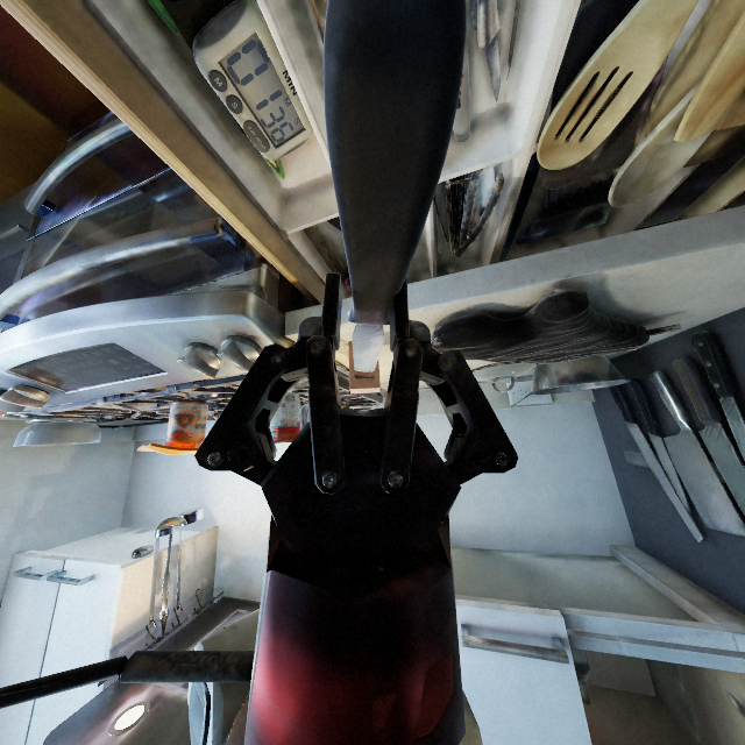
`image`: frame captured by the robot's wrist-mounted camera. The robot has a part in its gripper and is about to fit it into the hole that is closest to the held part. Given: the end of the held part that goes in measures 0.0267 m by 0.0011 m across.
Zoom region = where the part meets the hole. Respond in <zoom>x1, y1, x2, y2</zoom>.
<zoom>310, 320, 430, 440</zoom>
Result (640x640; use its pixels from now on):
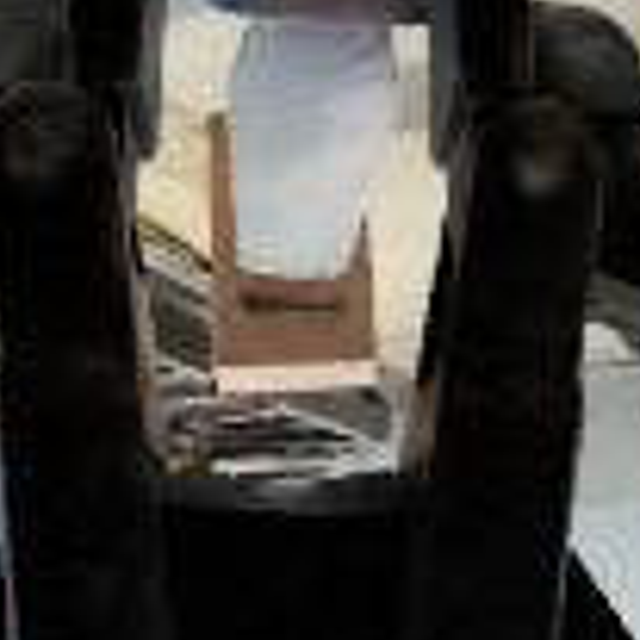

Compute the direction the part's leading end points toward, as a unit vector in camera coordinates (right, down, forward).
[-0.05, 0.24, 0.97]

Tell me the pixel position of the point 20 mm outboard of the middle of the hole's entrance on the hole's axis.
(291,285)

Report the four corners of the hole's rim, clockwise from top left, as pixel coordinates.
(236,293), (344,289), (346,310), (237,314)

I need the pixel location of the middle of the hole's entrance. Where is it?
(291,301)

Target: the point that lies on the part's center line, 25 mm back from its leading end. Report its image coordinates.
(294,249)

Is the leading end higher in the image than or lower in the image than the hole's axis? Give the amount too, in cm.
Lower, 0.55 cm

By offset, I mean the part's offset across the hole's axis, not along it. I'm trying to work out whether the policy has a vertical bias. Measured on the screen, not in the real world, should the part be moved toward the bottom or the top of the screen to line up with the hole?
Top

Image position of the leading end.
(293,274)

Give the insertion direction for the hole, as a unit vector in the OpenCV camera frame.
[-0.04, 0.25, 0.97]

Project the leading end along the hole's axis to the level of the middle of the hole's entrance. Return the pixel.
(292,320)

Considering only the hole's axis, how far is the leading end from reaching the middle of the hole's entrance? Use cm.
Can't tell exactly from nearly end-on: probably 3.30 to 7.00 cm. A look from the side would help.

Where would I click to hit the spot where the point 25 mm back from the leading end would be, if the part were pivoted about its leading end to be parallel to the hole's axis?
(294,247)

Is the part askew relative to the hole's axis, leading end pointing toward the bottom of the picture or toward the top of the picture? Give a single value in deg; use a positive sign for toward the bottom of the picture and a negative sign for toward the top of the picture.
-0.9

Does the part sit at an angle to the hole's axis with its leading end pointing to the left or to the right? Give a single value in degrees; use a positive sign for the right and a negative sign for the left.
-0.5
